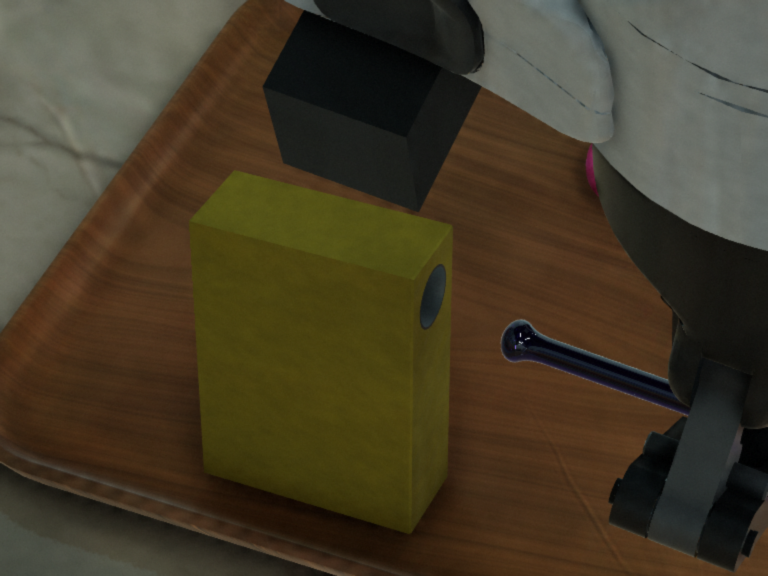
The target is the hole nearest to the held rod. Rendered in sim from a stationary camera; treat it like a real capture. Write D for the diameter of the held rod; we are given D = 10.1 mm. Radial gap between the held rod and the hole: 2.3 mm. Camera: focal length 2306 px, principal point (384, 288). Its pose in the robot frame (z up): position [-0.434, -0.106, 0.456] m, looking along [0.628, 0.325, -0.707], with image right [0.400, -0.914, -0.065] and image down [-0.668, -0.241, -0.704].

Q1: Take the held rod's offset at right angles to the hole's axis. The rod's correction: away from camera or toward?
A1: Away from the camera.

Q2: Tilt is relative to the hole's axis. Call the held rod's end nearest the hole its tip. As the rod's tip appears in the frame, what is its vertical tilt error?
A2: Tip tilted up

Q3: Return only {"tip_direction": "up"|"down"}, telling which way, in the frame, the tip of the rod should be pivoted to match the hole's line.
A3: {"tip_direction": "down"}

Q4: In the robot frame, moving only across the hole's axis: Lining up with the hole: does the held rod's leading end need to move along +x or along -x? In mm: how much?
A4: +x, 5 mm

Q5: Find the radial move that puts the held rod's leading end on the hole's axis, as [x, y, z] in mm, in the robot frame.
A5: [4.9, 0.0, 1.3]

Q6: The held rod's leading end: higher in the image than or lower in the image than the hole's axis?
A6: lower

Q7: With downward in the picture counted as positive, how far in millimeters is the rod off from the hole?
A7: +5 mm

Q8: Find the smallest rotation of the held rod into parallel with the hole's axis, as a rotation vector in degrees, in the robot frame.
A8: [-4, 0, 2]

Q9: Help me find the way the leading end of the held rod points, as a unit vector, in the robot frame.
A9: [0.04, 1.00, 0.07]
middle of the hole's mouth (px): (433, 296)
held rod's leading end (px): (502, 335)
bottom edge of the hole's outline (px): (425, 327)
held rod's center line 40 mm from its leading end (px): (664, 392)
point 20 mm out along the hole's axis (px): (512, 317)
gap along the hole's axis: 20 mm
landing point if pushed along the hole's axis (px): (425, 314)
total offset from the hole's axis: 5 mm
